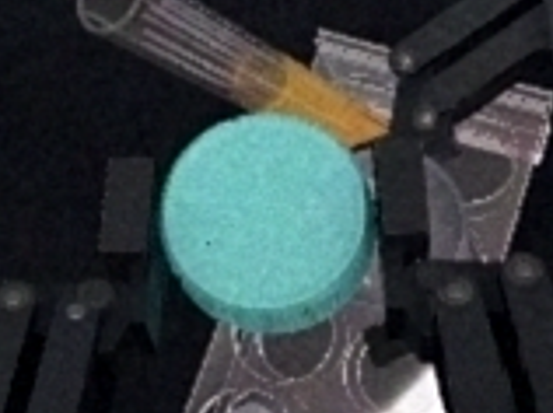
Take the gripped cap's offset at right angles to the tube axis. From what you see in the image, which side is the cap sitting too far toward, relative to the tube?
The left

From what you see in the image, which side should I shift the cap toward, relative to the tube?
The right

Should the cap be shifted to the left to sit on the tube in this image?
No

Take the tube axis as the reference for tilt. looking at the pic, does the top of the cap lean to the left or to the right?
right

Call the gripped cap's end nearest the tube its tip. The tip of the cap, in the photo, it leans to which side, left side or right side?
left

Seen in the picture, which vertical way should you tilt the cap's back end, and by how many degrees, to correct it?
Down, 6°

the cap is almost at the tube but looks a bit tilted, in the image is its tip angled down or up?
its tip is angled down.
